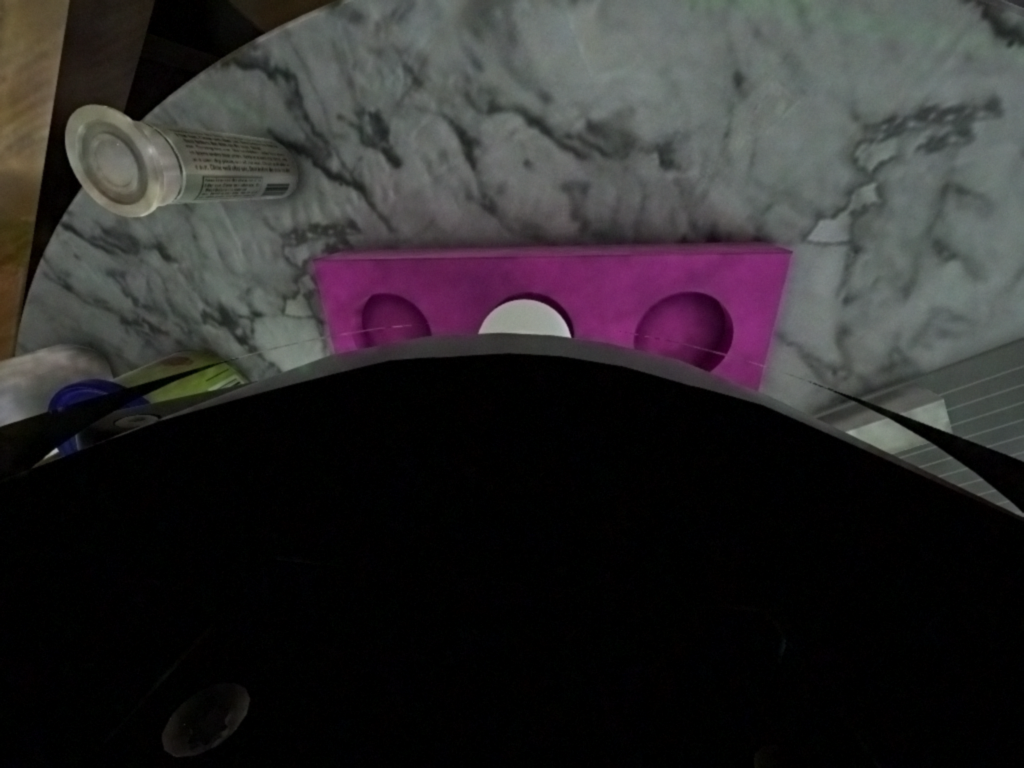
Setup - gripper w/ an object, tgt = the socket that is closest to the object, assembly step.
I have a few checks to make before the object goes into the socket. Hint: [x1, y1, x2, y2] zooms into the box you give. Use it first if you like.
[400, 250, 580, 430]
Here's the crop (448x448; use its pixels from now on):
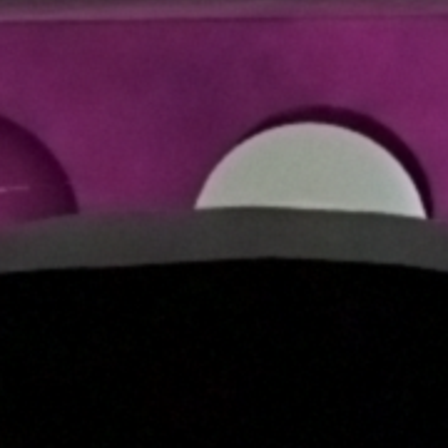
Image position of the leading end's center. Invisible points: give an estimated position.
(309, 237)
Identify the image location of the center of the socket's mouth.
(321, 216)
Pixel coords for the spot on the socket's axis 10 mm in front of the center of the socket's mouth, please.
(315, 233)
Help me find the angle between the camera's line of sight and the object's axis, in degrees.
21
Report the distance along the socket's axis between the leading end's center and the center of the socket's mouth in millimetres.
17.2 mm
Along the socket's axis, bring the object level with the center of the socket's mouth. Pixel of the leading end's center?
(319, 207)
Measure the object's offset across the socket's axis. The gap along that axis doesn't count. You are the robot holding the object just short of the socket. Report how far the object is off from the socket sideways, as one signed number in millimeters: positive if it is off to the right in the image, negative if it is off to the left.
-0.9 mm
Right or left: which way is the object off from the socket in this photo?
It's off to the left.
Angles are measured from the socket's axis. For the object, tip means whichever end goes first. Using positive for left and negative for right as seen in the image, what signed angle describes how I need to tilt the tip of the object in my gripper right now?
-6°
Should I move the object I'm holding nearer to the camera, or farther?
I should move it farther.
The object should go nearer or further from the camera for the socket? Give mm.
Further, 1.7 mm.
